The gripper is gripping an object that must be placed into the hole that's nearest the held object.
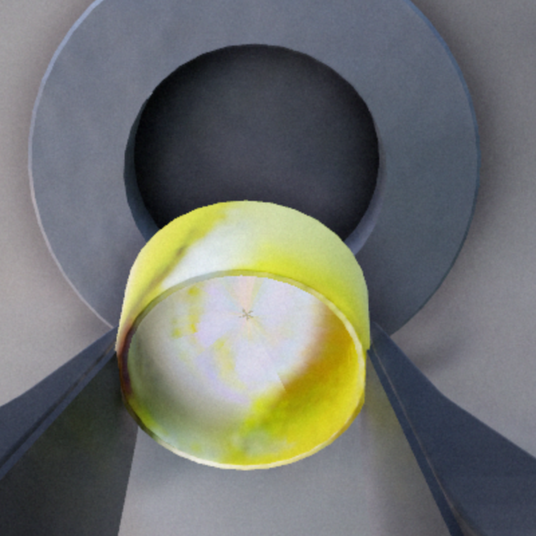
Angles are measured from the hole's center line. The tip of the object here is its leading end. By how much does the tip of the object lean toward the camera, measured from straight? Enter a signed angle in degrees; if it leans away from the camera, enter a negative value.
11°
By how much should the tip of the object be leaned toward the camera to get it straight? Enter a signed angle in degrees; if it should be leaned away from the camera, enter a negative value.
-11°
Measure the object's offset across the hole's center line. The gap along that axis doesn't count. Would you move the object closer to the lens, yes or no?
Yes
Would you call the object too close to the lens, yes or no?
No
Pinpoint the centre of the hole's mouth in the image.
[255, 177]
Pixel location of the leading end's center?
[247, 305]
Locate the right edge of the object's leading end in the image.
[367, 313]
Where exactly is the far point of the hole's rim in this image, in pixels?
[246, 299]
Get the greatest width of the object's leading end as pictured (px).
240
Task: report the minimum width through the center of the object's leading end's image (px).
200
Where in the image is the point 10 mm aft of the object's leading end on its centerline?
[245, 342]
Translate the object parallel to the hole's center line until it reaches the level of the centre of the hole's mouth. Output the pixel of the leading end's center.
[248, 292]
